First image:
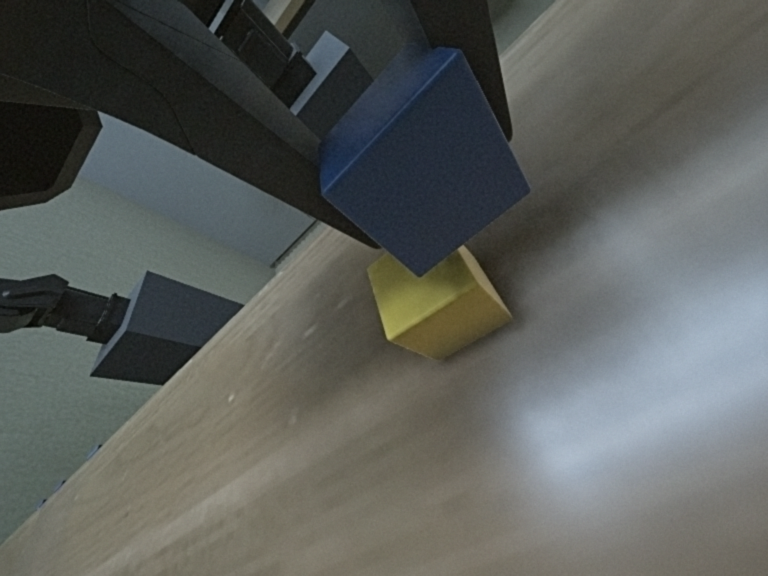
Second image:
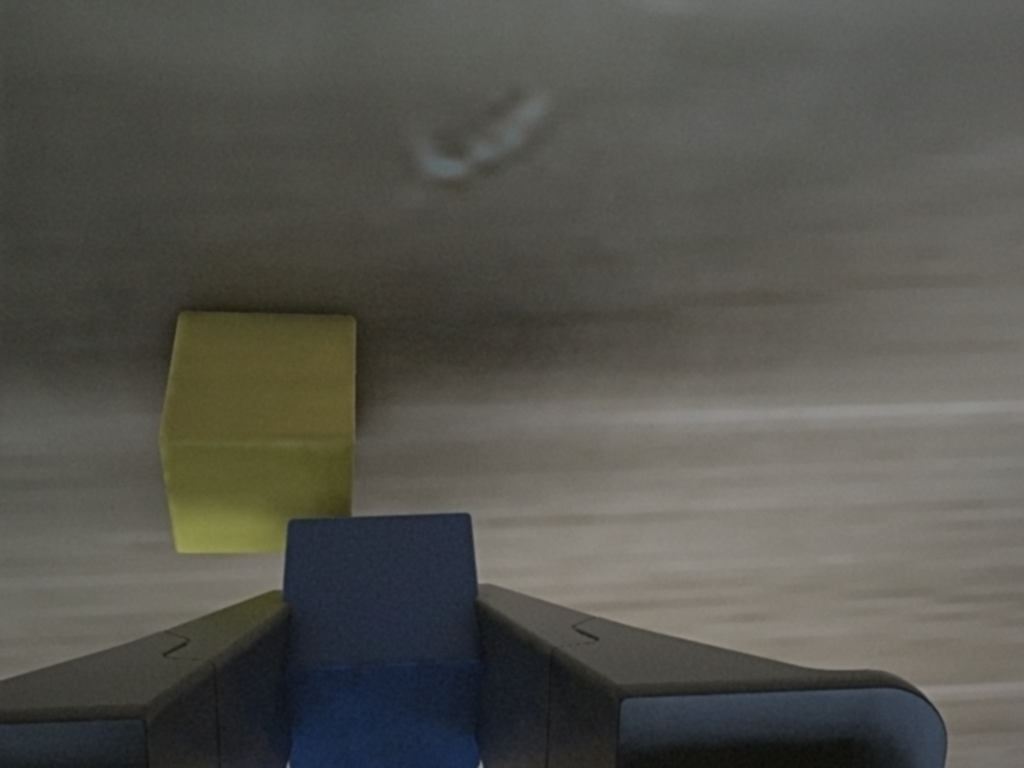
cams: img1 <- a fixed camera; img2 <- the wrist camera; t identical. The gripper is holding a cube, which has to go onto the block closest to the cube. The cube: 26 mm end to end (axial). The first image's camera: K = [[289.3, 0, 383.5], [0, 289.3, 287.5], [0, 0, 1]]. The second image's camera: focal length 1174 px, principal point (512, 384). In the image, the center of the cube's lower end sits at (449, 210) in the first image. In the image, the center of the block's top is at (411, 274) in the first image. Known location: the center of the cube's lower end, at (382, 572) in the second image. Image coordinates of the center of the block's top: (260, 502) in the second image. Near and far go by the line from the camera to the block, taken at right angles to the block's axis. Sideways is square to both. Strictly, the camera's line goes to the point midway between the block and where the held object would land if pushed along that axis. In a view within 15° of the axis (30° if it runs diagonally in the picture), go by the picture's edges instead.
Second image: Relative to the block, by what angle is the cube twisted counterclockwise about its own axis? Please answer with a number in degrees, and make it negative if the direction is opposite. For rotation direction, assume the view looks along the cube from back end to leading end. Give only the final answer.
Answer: 3
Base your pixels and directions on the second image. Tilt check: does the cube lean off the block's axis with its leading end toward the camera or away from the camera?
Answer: Away
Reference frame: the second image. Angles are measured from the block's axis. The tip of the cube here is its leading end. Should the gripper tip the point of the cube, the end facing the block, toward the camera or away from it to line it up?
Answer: Toward the camera
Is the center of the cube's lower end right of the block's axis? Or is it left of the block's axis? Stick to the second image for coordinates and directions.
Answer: Right
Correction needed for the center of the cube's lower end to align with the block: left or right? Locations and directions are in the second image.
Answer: Left
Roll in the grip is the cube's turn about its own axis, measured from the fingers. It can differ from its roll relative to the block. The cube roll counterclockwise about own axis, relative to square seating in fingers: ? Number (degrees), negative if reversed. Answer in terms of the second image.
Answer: 1
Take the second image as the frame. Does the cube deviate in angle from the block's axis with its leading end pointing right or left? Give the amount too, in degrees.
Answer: 0 degrees
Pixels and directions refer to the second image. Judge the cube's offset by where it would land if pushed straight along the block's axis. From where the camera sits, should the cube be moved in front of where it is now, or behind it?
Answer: in front
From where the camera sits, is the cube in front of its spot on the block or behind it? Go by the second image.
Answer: behind
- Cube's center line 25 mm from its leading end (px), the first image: (371, 114)
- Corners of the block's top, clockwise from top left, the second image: (156, 441), (355, 443), (352, 555), (174, 556)
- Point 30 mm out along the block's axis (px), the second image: (246, 682)
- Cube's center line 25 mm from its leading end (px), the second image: (384, 717)
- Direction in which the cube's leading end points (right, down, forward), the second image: [-0.10, -0.62, 0.78]
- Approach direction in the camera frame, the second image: [-0.09, -0.72, 0.68]
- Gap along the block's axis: 1.16 cm
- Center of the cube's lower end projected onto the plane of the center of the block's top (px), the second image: (381, 508)
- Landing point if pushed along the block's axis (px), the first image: (471, 236)
